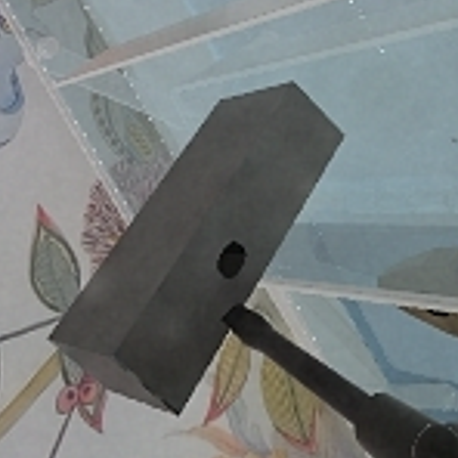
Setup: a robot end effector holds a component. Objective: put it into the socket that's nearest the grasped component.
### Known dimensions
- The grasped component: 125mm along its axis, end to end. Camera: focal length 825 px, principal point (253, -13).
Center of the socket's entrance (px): (231, 259)
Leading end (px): (229, 312)
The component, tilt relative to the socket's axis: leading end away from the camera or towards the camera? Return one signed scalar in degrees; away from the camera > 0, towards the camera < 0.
+6
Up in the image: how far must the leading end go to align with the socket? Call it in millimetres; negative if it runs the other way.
+9.3
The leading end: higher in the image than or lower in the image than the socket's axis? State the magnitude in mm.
Lower, 9.3 mm
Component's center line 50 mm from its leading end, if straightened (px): (420, 340)
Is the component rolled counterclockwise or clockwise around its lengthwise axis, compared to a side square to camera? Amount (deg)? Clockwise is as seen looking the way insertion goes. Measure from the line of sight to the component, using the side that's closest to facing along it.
Unclear from this view: somewhere between 39 degrees clockwise and 10 degrees clockwise. A closer look or another angle would help.
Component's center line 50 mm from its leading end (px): (382, 424)
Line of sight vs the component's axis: 29 degrees
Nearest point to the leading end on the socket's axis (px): (237, 260)
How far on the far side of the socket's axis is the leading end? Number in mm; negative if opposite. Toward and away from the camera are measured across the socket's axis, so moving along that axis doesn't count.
-0.8
